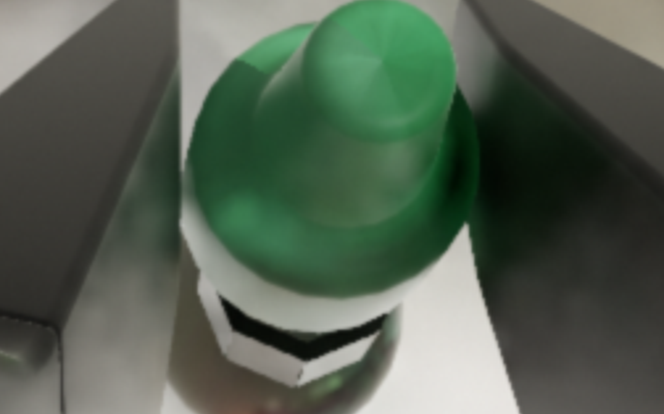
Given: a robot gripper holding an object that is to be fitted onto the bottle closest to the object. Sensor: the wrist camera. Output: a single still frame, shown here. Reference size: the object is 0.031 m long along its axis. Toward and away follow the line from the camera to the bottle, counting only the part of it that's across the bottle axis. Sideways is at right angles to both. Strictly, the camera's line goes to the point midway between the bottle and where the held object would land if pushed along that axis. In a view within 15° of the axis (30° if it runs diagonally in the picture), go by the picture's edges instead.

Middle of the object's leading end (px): (313, 200)
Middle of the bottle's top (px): (303, 256)
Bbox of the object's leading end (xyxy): [179, 74, 446, 336]
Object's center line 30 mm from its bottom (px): (355, 58)
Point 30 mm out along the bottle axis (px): (352, 129)
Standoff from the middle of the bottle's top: 6 mm
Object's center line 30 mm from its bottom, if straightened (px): (368, 48)

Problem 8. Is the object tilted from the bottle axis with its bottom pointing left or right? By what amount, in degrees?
Right, 1°

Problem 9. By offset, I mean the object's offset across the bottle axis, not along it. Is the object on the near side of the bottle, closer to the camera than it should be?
No

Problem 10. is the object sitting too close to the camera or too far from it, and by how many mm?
too far from the camera, 3 mm

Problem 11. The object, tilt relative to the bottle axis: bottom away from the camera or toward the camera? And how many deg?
Away, 2°

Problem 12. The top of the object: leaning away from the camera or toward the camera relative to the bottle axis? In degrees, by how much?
Toward, 2°
